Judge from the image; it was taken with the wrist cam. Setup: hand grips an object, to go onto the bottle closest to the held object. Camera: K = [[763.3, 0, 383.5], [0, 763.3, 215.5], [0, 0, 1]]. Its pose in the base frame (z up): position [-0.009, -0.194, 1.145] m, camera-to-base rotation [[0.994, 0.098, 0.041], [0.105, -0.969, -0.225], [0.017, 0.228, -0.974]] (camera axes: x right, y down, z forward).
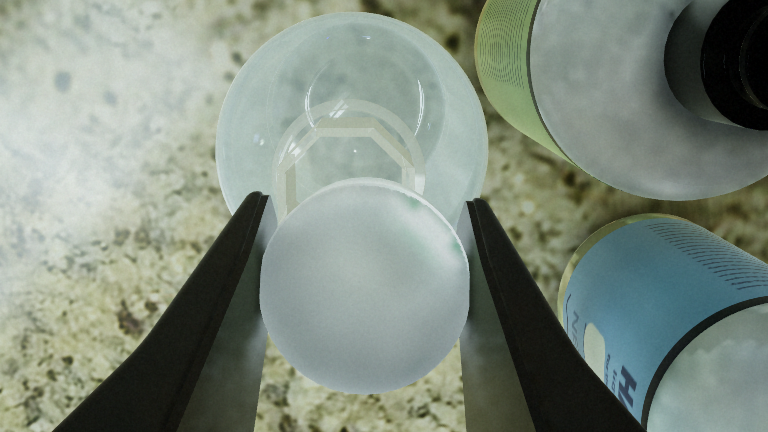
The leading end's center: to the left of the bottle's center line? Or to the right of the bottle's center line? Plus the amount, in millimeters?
3.2 mm right
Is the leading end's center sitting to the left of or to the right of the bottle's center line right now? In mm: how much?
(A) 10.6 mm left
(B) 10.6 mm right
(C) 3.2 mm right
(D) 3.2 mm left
C
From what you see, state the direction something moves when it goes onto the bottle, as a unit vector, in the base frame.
[0.00, 0.00, -1.00]
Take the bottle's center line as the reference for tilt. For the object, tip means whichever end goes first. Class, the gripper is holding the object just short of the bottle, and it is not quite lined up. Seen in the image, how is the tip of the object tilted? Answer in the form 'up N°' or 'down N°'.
down 9.0°
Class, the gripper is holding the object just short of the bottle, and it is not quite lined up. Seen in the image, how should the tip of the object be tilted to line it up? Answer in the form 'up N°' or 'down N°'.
up 9.0°
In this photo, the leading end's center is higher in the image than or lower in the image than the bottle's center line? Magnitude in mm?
10.4 mm lower
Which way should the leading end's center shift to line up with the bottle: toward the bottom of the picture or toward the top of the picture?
Up
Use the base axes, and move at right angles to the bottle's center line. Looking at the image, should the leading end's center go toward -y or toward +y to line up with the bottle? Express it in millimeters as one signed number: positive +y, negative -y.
10.0
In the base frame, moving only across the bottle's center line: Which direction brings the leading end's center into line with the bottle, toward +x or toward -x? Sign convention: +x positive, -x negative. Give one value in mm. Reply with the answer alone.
-4.3
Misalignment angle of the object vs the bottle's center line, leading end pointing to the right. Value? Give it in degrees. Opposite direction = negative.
0.1
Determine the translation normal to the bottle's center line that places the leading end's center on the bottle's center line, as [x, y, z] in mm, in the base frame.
[-4.3, 10.0, 0.0]
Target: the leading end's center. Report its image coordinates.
(366, 270)
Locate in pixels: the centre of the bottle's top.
(345, 196)
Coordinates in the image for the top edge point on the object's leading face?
(365, 176)
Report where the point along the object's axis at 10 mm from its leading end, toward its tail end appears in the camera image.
(365, 280)
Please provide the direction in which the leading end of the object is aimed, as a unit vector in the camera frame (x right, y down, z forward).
[-0.02, -0.07, 1.00]
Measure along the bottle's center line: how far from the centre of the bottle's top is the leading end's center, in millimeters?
Unclear when looking along the axis: probably 2 to 15 mm. A side view would settle it.
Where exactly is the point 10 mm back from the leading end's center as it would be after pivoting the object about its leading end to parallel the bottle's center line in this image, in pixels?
(365, 291)
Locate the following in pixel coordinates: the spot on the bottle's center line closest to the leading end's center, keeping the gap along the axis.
(344, 204)
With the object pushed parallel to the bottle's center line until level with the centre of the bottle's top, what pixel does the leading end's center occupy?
(366, 258)
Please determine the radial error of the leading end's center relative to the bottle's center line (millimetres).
10.9
